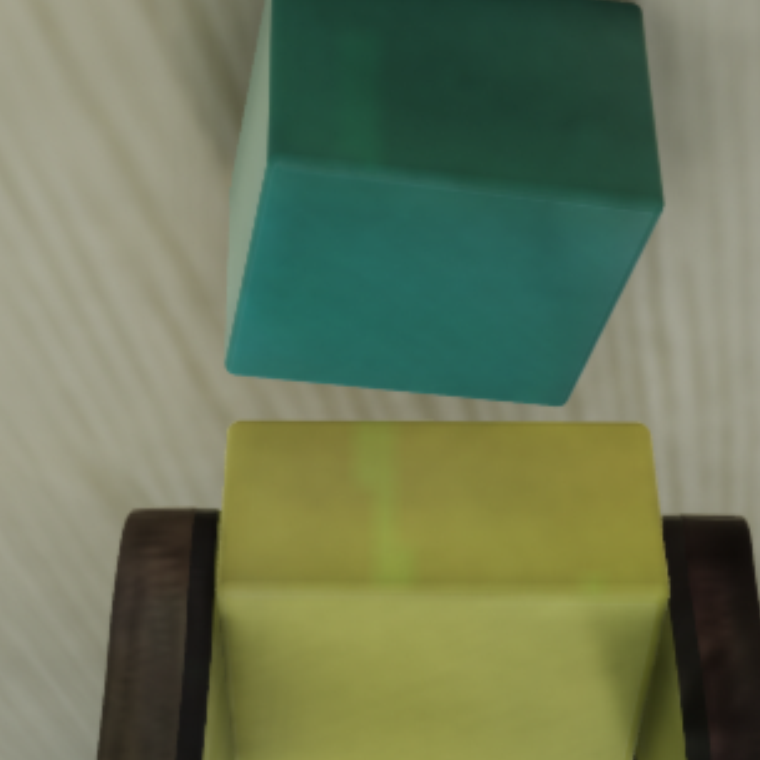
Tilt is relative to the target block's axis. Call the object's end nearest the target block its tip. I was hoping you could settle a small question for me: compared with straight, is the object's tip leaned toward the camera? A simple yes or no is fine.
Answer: No

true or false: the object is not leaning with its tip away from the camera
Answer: false

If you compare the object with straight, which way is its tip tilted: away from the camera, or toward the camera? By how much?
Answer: Away from the camera, 8 degrees

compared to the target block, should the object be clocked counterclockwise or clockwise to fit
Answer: clockwise

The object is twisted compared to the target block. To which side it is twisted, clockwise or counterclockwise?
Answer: Counterclockwise

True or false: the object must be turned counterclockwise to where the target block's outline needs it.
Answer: False

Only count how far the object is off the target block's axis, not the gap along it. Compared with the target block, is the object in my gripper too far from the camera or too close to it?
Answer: It's too close to the camera.

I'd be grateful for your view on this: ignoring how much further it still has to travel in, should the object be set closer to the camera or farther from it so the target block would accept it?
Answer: farther
